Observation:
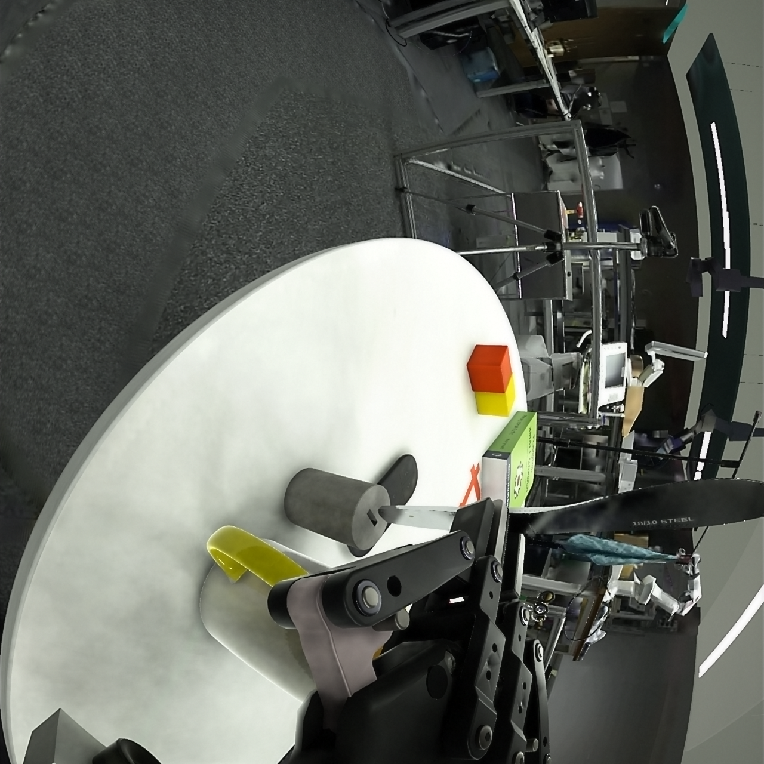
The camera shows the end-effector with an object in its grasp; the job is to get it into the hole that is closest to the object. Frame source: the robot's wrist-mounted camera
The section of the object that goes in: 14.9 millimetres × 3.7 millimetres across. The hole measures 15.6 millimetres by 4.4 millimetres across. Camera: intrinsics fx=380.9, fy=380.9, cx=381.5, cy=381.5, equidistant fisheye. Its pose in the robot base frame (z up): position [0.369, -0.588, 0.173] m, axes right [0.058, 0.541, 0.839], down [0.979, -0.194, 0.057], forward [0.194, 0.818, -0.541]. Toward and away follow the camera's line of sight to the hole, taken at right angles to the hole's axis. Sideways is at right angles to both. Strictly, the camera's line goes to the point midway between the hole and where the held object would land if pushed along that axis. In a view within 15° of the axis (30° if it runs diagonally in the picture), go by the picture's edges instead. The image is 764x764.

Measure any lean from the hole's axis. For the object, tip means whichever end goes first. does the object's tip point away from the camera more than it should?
yes
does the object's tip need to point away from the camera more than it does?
no
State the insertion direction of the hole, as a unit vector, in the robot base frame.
[0.00, 0.00, -1.00]
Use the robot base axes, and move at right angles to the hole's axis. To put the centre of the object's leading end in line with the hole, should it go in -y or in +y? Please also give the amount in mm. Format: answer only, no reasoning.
5.5 mm -y
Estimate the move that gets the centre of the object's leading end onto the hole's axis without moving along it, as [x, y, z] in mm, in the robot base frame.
[1.0, -5.5, 0.0]
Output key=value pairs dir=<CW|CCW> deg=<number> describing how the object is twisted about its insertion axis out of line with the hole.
dir=CW deg=9
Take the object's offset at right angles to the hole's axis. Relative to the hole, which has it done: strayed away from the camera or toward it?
away
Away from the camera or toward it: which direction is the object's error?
Away from the camera.
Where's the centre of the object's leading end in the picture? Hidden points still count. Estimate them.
(381, 514)
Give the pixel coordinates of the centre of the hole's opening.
(372, 517)
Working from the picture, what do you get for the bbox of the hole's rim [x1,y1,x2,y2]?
[366, 508, 377, 527]
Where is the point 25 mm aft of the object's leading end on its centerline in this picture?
(405, 515)
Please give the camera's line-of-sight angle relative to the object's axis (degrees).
33
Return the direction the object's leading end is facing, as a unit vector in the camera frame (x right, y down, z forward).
[-0.54, 0.24, 0.81]
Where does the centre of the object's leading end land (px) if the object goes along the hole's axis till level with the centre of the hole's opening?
(377, 512)
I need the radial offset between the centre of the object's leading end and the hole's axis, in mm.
5.6
